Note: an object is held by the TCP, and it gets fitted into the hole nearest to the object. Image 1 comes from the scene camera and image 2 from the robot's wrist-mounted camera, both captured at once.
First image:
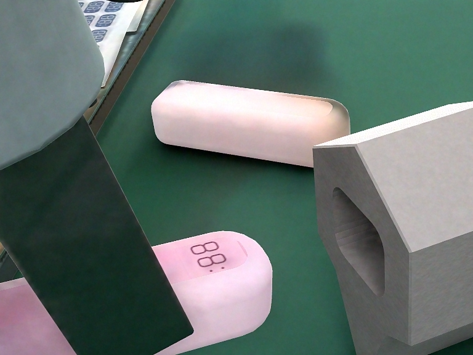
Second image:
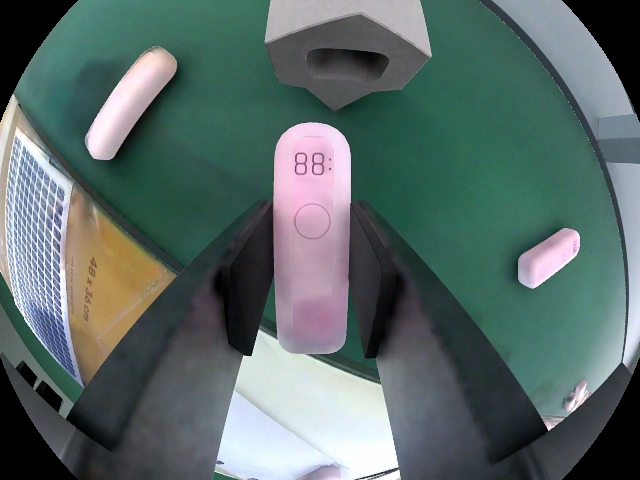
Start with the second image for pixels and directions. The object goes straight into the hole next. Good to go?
Not yet. Swing the object's rear end 6 deg away from the camera, pivoting on its leading end. Move the object 13.4 mm right and 11.0 mm toward the camera. Then push it straight in.
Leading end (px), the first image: (266, 272)
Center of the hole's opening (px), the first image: (357, 241)
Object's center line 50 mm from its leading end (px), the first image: (108, 314)
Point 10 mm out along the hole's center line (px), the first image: (327, 251)
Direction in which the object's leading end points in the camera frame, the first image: [0.93, -0.21, 0.30]
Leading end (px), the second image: (312, 128)
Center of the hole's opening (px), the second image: (346, 66)
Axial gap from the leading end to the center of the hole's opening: 25.1 mm
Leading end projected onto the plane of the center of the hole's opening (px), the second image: (313, 77)
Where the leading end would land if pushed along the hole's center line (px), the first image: (339, 247)
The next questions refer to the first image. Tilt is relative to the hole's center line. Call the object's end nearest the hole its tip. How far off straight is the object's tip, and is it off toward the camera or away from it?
4°, away from the camera
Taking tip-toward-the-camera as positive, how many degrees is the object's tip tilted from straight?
-4 degrees
